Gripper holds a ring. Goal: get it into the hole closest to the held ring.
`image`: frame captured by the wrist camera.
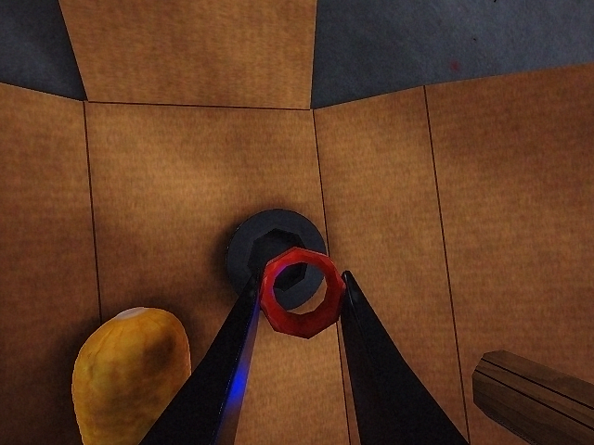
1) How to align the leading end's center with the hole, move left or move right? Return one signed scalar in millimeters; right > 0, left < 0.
-2.2

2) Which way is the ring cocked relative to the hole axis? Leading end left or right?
right

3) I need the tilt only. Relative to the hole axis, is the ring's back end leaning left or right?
left

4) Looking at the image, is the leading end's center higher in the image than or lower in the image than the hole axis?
lower

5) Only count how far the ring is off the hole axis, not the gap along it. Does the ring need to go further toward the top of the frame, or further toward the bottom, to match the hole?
Further toward the top

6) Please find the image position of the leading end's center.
(299, 285)

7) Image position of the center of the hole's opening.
(279, 260)

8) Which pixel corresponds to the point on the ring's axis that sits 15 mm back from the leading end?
(302, 293)

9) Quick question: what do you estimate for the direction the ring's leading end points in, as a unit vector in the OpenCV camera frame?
[-0.06, 0.04, 1.00]

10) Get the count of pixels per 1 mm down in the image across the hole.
1.8

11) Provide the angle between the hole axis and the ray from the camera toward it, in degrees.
13°

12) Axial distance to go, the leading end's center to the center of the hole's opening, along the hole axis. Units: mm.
Can't tell exactly when looking along the axis: roughly 23 to 39 mm. A side view would settle it.

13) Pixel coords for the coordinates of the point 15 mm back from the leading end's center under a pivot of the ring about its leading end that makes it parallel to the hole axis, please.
(310, 292)

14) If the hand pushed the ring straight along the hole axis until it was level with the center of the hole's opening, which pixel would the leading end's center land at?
(283, 275)
